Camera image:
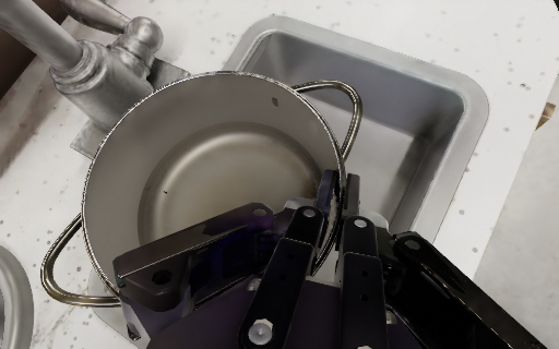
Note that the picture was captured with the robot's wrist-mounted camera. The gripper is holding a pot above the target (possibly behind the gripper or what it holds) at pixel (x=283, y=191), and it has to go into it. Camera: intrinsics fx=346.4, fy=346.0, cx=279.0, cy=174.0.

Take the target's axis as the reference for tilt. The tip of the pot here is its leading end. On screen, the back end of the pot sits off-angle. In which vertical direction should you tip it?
Down
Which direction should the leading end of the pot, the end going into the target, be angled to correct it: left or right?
right
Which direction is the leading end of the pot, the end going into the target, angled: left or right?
left
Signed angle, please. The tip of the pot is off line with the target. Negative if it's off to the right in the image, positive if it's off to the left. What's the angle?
4.1°
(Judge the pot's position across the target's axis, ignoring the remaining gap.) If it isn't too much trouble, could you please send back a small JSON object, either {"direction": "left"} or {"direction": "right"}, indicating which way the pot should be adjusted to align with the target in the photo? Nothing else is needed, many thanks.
{"direction": "right"}
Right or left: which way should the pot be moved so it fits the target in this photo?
right
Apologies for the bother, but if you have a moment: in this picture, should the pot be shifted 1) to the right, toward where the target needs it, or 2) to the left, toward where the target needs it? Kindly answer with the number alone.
1
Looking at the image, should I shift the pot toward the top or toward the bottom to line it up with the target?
Shift it toward the top of the image.
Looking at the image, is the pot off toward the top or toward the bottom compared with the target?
It's off toward the bottom of the image.
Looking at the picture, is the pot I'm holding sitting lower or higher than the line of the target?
lower
